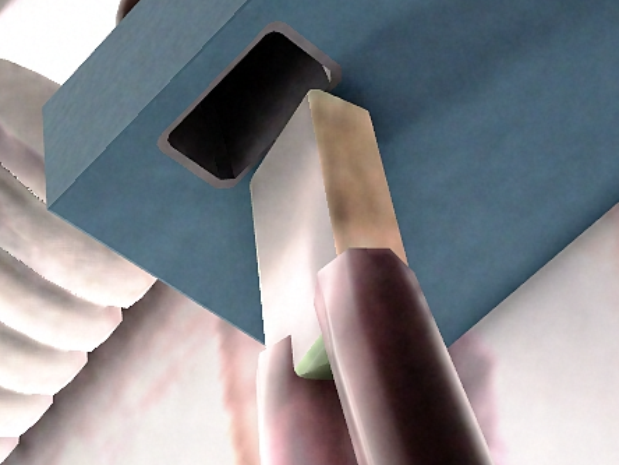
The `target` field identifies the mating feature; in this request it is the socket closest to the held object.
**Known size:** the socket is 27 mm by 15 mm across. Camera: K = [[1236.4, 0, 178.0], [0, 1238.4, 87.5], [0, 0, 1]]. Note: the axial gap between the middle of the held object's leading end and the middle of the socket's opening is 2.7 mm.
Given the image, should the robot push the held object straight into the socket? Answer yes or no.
No. Swing the held object's tail end 3 degrees to the right and 3 degrees away from the viewer, pivoting on its leading end. Roll it 15 degrees clockwise, as seen from its tail end. Move the held object 7 mm to the left and 9 mm toward the viewer. Then slide it straight in.
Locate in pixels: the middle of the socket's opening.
(249, 108)
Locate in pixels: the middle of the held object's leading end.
(306, 147)
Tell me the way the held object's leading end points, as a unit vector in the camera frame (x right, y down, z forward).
[-0.04, -0.47, 0.88]
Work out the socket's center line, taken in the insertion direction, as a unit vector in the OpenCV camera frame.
[-0.12, -0.50, 0.86]
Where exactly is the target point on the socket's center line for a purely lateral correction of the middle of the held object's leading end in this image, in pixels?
(252, 117)
